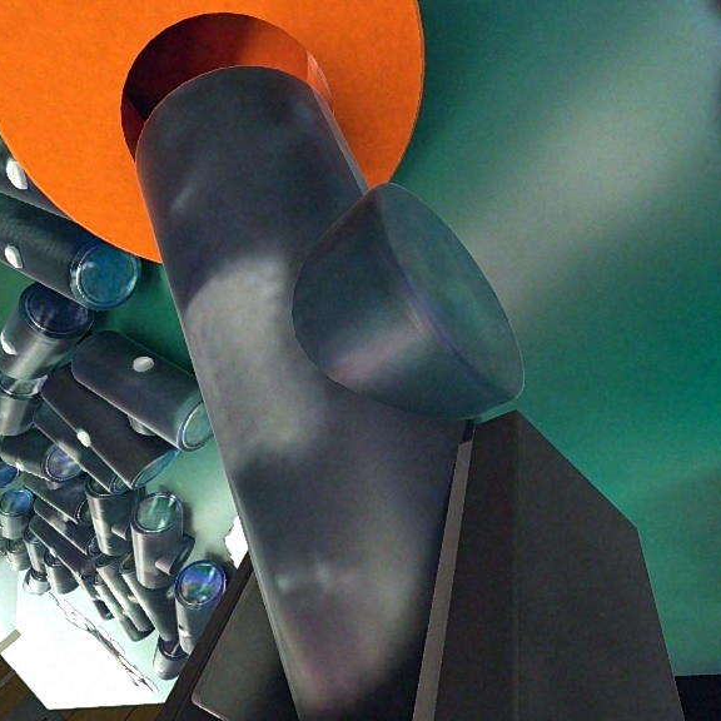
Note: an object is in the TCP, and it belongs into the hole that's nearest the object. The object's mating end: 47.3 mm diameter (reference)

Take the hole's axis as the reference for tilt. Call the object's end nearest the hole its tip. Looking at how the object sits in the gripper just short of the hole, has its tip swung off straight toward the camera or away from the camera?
Its tip has swung 9.3° toward the camera.

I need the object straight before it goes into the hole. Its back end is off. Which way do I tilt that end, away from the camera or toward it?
Toward the camera.

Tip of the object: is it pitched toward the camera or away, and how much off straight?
Toward, 9.3°

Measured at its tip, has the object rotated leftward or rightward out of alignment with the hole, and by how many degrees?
Leftward, 4.9°

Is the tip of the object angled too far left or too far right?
Too far left

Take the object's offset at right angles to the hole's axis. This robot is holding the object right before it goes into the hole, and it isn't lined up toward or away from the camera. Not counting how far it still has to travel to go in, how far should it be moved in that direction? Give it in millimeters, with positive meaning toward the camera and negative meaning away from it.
-2.7 mm
